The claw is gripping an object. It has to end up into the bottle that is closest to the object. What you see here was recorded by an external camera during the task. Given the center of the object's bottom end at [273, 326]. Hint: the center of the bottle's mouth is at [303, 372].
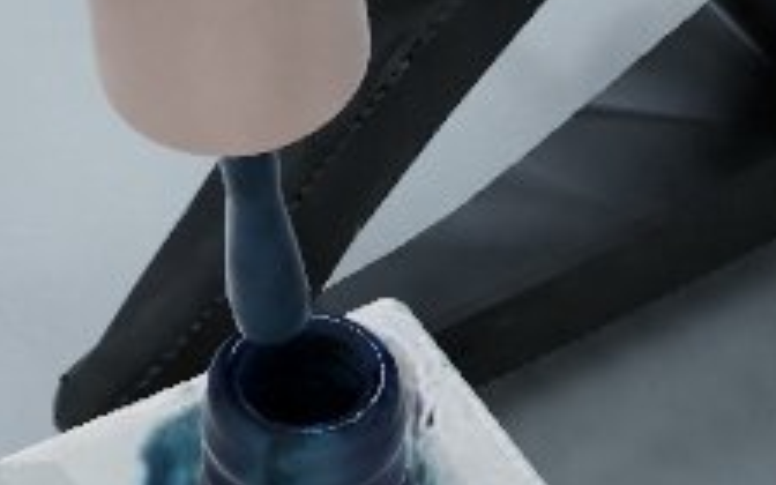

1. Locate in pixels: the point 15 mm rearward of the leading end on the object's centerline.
[249, 165]

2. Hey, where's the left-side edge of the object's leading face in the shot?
[236, 329]

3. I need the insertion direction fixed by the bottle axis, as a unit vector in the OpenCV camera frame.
[0.02, 0.67, 0.74]

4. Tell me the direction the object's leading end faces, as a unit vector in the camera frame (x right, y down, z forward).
[0.09, 0.61, 0.79]

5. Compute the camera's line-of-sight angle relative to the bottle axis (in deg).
42

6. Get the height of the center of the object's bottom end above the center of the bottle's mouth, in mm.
2.8

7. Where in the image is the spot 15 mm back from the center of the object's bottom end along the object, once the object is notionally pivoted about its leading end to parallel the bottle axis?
[268, 148]

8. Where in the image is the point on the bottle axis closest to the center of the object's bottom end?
[302, 340]

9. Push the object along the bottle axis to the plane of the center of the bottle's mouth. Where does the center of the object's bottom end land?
[274, 357]

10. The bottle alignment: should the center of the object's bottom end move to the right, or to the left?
Right

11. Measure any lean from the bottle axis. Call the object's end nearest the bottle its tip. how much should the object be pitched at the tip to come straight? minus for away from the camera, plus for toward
+5°

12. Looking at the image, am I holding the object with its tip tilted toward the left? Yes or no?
No

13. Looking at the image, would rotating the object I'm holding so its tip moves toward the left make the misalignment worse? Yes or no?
No

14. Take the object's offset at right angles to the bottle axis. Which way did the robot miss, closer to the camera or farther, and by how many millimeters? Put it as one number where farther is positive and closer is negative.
+1.2 mm

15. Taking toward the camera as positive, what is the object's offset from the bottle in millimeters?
-1.2 mm
